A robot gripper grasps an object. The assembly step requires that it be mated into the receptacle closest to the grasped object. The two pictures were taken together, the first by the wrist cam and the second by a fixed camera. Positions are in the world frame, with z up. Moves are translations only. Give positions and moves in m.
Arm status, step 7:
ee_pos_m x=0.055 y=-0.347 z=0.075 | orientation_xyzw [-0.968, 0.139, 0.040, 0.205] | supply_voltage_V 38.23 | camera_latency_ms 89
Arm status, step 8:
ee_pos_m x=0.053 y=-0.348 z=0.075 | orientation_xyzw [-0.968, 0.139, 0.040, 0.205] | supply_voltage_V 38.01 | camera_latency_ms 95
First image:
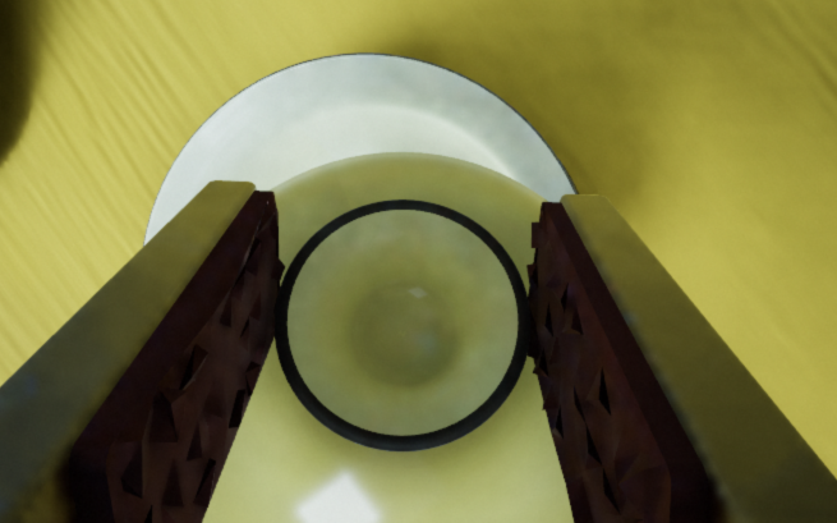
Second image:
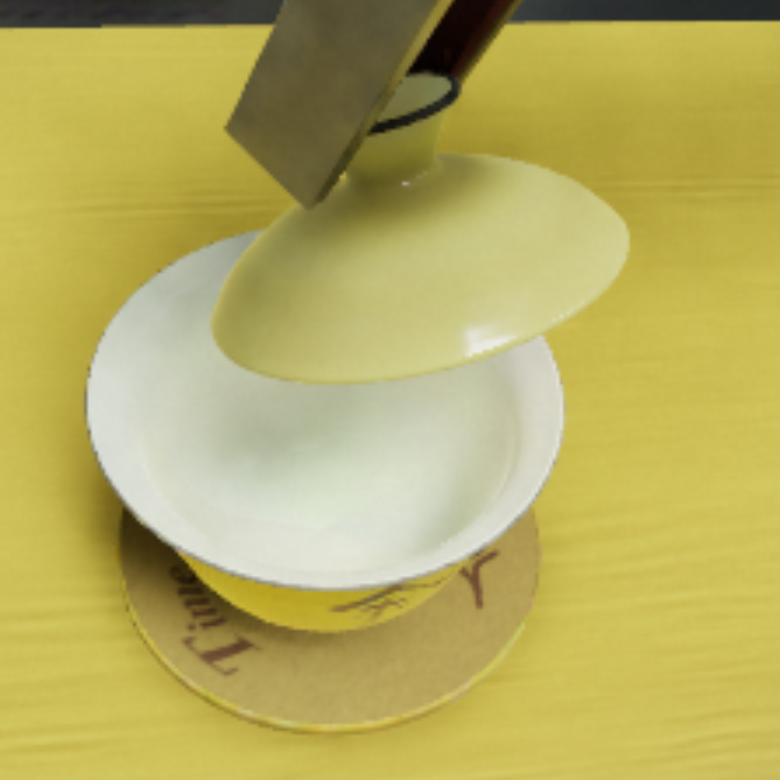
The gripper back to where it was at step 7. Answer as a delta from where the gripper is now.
x=0.002 y=0.001 z=0.000

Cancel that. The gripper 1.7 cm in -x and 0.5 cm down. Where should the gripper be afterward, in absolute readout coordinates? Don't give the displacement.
x=0.036 y=-0.348 z=0.070
